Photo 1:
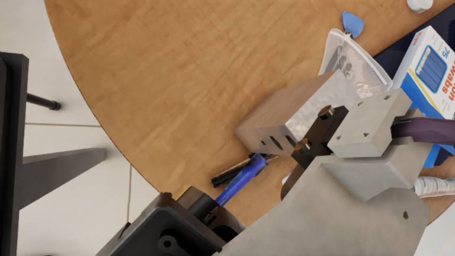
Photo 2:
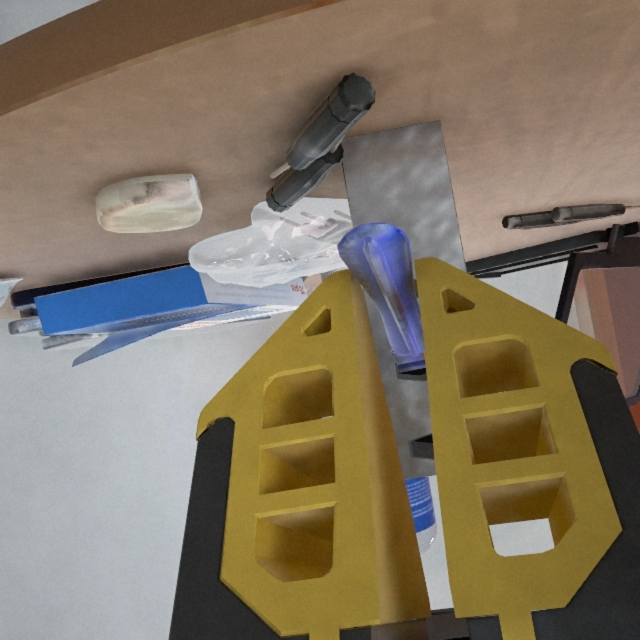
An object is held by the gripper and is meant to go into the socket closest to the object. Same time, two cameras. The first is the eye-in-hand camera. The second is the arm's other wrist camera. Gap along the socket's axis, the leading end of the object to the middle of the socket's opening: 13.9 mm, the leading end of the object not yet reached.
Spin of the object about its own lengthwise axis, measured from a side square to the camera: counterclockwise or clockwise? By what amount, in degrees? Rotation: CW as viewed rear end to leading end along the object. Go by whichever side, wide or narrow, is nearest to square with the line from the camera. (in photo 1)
Hard to tell from this view: somewhere between 45° clockwise and 16° clockwise. I'd look again from closer, or from another side.
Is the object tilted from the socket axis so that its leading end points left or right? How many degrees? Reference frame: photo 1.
Right, 1°
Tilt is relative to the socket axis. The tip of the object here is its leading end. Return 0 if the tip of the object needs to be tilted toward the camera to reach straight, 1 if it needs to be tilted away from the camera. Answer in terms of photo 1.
1
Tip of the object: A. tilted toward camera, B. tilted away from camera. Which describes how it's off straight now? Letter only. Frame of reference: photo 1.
A
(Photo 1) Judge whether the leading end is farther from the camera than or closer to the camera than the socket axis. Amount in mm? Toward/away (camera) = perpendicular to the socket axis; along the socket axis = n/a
Farther, 2 mm
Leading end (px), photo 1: [263, 157]
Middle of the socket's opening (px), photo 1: [276, 143]
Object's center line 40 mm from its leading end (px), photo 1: [223, 199]
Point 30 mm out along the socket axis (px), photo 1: [247, 173]
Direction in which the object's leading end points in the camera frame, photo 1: [0.70, -0.72, -0.02]
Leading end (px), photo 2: [421, 362]
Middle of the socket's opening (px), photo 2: [423, 367]
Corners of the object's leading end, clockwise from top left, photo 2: [397, 361], [442, 352], [445, 364], [399, 373]
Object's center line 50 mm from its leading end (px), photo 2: [394, 298]
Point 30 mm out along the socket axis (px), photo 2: [430, 371]
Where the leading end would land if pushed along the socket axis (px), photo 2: [418, 361]
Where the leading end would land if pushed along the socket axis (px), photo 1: [276, 144]
